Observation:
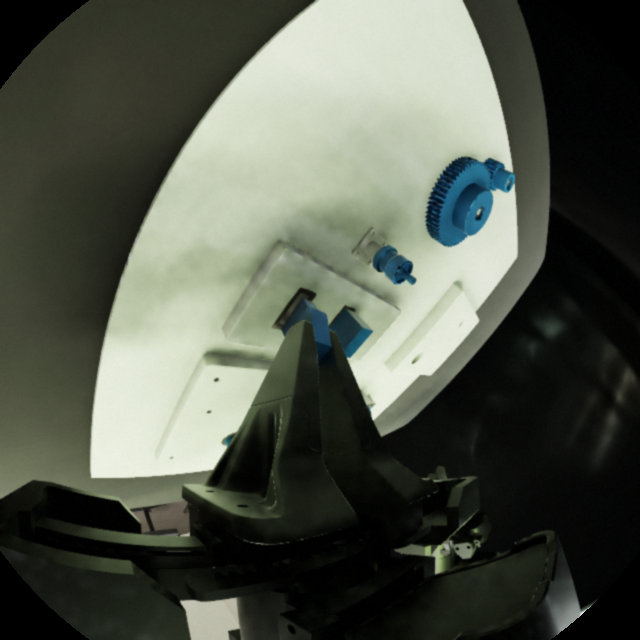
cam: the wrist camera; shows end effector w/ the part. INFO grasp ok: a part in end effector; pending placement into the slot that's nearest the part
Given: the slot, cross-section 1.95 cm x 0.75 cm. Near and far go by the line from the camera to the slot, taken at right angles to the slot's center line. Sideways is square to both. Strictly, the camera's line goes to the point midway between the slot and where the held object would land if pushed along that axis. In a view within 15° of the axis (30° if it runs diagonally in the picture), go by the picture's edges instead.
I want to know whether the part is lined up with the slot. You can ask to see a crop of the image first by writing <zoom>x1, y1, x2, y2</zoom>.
<zoom>250, 270, 350, 370</zoom>
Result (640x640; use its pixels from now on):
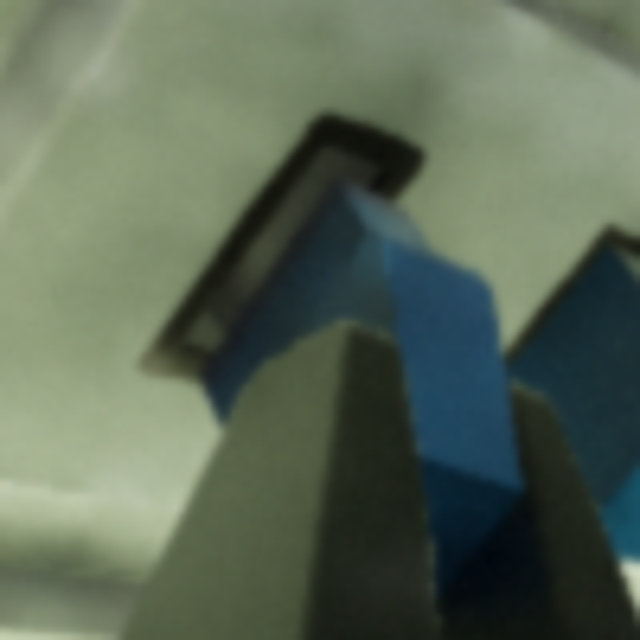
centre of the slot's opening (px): (283, 259)
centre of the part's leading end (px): (300, 293)
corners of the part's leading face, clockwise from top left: (334, 176), (406, 208), (269, 401), (197, 376)
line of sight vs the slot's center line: 50°
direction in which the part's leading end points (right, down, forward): [-0.36, -0.57, 0.74]
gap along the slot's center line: 0.38 cm
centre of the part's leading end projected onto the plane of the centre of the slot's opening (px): (276, 261)
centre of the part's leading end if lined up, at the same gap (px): (307, 291)
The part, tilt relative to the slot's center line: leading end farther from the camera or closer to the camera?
farther
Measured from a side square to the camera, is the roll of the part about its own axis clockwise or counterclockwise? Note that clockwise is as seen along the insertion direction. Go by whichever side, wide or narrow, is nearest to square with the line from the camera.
counterclockwise
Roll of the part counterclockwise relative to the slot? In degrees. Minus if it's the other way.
2
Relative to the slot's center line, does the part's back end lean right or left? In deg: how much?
left, 6°
